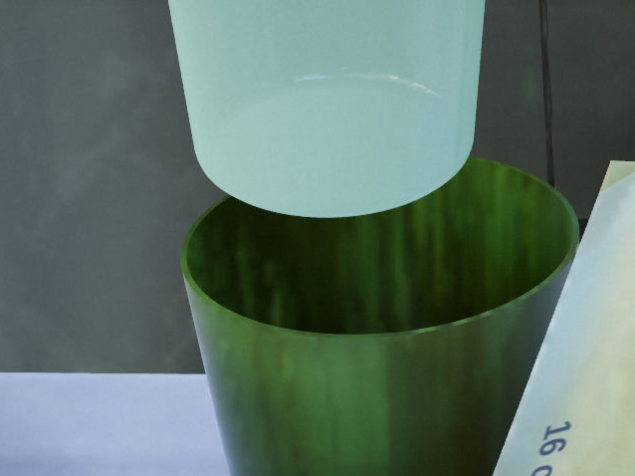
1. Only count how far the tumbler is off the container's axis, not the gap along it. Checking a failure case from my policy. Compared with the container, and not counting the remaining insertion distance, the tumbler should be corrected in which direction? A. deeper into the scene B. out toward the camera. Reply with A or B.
B
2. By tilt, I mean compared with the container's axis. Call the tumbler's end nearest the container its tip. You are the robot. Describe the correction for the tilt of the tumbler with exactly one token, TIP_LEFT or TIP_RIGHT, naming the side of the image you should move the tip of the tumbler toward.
TIP_RIGHT
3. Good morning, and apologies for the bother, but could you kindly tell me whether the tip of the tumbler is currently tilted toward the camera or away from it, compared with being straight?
Away
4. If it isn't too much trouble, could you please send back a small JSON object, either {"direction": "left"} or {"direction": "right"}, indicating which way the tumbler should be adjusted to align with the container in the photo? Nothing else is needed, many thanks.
{"direction": "right"}
